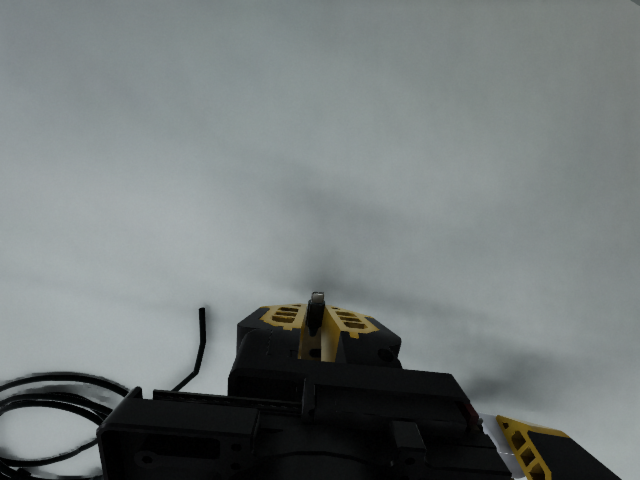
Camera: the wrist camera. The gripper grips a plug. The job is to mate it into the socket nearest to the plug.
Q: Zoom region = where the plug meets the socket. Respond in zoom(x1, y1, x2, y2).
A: zoom(240, 280, 350, 390)
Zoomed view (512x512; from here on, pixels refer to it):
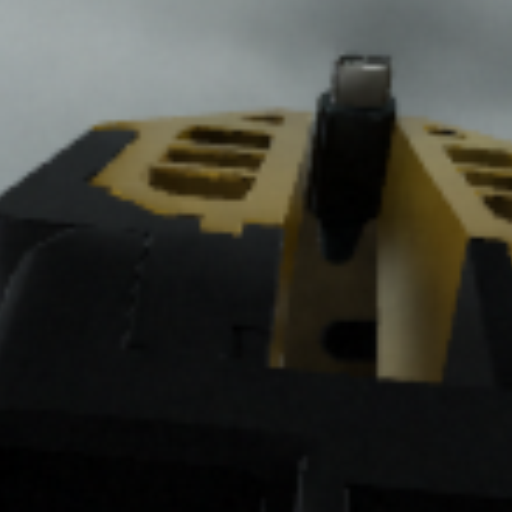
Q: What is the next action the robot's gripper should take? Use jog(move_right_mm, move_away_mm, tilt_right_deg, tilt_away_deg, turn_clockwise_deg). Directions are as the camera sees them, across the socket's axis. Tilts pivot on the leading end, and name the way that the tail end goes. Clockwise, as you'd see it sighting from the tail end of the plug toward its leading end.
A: jog(6.0, -2.8, 0, 2, 0)
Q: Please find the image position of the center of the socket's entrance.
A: [364, 340]
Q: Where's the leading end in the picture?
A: [337, 253]
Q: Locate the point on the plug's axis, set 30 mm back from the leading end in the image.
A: [361, 85]
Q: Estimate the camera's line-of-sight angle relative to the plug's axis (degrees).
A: 47°
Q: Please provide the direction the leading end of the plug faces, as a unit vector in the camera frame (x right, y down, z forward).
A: [-0.12, 0.93, 0.35]
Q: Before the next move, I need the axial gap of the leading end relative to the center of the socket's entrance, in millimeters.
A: 12.5 mm
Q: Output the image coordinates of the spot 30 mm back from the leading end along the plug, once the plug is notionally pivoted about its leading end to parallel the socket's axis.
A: [360, 81]
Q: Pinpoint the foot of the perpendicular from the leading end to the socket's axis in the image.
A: [375, 273]
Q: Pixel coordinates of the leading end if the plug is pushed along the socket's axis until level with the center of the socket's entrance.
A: [327, 318]
